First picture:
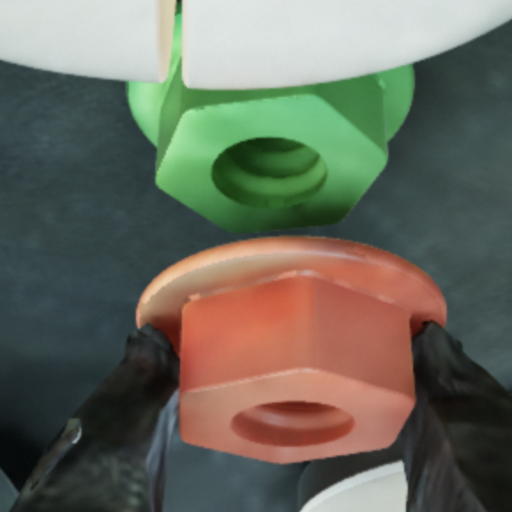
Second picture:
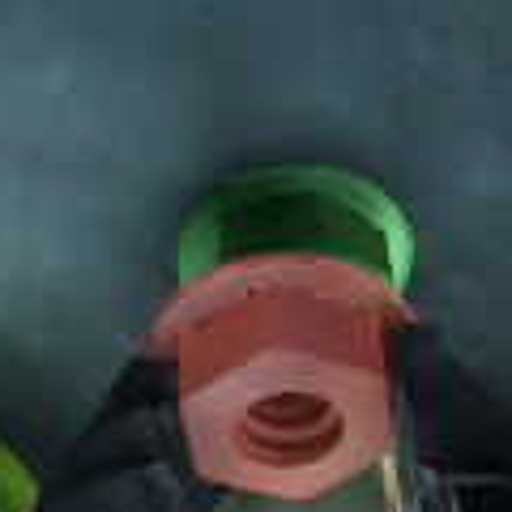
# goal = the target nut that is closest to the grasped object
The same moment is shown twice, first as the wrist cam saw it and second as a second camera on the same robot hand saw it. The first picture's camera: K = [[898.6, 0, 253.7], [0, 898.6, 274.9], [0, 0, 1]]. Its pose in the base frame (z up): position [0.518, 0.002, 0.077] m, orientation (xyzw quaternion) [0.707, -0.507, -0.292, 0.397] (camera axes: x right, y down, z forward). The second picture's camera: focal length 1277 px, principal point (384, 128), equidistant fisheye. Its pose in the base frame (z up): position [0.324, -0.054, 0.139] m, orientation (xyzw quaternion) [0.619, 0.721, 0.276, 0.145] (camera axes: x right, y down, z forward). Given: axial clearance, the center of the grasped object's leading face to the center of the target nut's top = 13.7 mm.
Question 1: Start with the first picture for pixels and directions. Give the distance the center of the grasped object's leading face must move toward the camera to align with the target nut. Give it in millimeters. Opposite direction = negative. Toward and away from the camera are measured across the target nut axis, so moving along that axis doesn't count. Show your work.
The first picture: leading end at (290, 314), target nut at (269, 175)
The second picture: leading end at (281, 352), target nut at (302, 315)
Let g be the gap along the axis, d the offset away from the first picture's camera, and s the offset to the right in the first picture
s ≈ 2.3 mm
In the first picture it looks 15.6 mm out along the axis: 0.8 g + 0.61 d - 0.01 s = 15.6
In the second picture it looks 4.2 mm out along the axis: 0.69 g - 0.72 d + 0.08 s = 4.2
Solving: g = 13.7 mm, d = 7.6 mm
Answer: 7.6

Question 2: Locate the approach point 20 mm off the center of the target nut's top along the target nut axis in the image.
(268, 332)

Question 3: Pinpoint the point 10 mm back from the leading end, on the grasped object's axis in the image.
(292, 397)

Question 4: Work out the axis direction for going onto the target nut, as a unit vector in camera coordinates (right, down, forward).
[0.01, -0.86, 0.51]

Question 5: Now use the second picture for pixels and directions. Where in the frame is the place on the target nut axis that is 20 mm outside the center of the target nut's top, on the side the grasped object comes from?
(316, 425)

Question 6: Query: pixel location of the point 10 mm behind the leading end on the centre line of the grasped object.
(286, 411)

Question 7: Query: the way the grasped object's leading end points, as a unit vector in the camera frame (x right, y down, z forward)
[-0.13, -0.57, 0.81]

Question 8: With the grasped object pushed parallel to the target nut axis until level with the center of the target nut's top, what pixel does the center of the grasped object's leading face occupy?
(273, 278)

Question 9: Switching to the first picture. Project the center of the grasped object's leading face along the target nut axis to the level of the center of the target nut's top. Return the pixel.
(289, 214)

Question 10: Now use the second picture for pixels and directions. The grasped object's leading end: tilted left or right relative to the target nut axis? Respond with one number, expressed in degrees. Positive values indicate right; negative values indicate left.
0
